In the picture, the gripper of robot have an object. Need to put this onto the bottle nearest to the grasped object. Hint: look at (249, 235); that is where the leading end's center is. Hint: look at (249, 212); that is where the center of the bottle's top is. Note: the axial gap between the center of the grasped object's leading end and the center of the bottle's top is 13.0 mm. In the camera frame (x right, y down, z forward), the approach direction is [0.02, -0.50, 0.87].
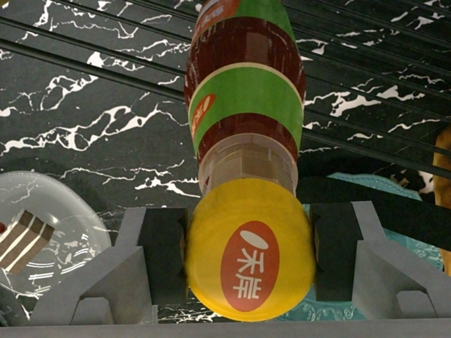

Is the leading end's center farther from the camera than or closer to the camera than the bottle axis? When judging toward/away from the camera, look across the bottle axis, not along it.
closer

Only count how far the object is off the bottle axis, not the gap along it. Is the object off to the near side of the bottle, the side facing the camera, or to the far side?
near

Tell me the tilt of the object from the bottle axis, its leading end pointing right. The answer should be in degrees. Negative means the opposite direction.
0

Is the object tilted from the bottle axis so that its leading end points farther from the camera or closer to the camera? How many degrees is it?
farther, 12°

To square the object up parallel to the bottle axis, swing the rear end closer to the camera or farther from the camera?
farther

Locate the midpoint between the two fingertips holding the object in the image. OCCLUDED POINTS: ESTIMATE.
(248, 223)

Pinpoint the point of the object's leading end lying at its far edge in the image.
(251, 288)

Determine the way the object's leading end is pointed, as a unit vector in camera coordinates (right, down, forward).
[0.03, -0.31, 0.95]

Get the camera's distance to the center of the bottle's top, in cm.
15.1 cm

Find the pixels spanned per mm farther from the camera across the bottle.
3.0

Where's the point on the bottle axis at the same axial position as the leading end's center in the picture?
(250, 241)

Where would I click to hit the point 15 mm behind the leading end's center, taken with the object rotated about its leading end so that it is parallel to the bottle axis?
(250, 274)

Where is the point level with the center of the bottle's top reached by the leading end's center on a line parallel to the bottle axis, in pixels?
(248, 206)
